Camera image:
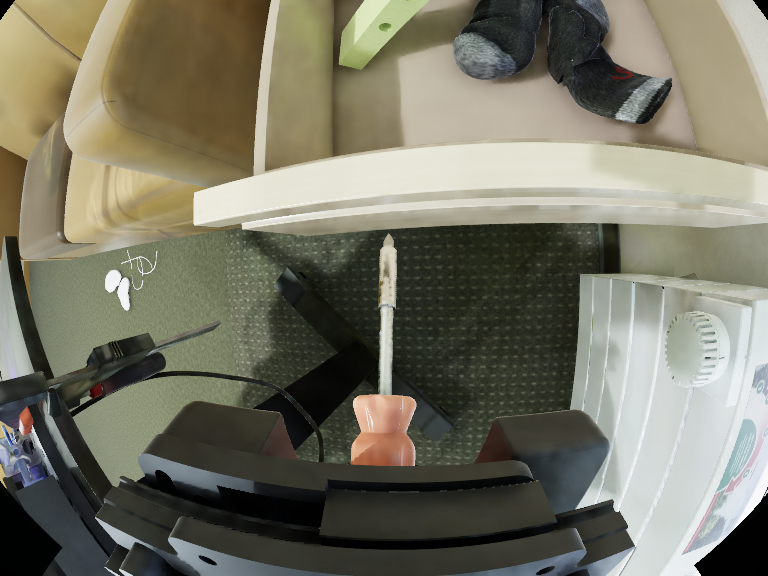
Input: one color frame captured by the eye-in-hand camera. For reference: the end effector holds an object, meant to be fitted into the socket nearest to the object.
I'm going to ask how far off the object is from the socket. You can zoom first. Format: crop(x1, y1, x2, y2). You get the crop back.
crop(180, 0, 540, 360)
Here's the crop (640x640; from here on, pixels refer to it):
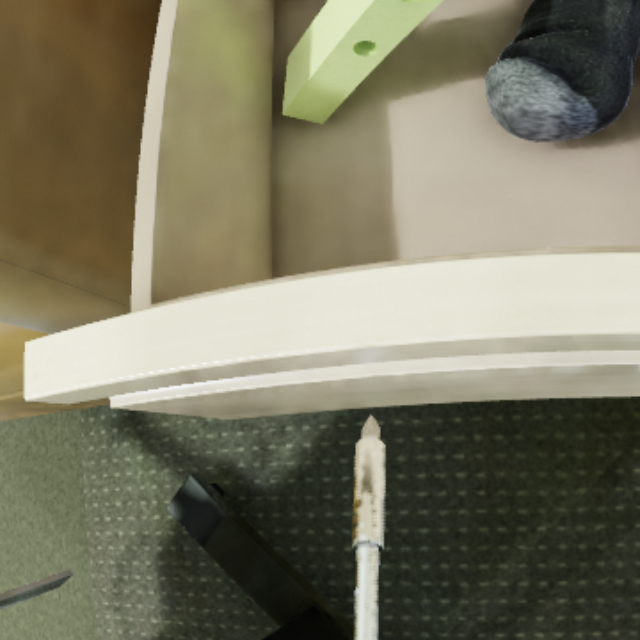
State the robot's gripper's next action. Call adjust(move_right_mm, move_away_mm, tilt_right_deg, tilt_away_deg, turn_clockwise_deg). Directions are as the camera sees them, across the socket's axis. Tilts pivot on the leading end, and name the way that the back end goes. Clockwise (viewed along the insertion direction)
adjust(-5.1, 0.4, 0, 29, 0)
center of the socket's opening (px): x=366, y=48
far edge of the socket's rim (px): x=365, y=56
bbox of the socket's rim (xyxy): [352, 40, 379, 56]
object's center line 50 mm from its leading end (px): x=367, y=560
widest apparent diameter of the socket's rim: 26 px
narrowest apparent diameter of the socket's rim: 15 px
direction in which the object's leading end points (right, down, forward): [0.03, -0.91, 0.41]
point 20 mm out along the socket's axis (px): x=364, y=85
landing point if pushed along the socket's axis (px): x=379, y=48
